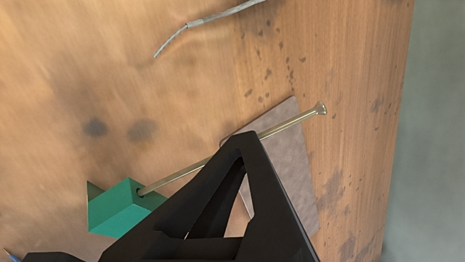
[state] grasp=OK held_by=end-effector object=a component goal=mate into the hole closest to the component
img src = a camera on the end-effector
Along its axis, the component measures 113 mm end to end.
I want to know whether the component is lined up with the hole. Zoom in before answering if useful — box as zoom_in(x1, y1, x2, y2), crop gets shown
zoom_in(100, 140, 200, 240)
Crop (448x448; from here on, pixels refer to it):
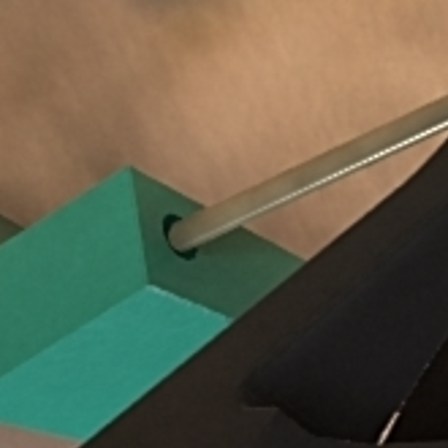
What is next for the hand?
Tilt the component's tail end 6° toward the top of the picture and 10° to the far side, pivoting on its leading end. Move the component 2 mm to the far side. Then slide it straight in.
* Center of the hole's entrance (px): (180, 236)
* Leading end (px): (177, 238)
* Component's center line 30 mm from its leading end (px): (371, 147)
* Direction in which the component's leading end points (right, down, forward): [-0.89, 0.43, 0.17]
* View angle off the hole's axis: 64°
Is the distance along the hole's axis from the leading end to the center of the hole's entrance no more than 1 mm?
Yes
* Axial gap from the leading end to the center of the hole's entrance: 0 mm
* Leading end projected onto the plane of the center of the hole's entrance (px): (173, 240)
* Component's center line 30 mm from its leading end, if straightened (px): (370, 117)
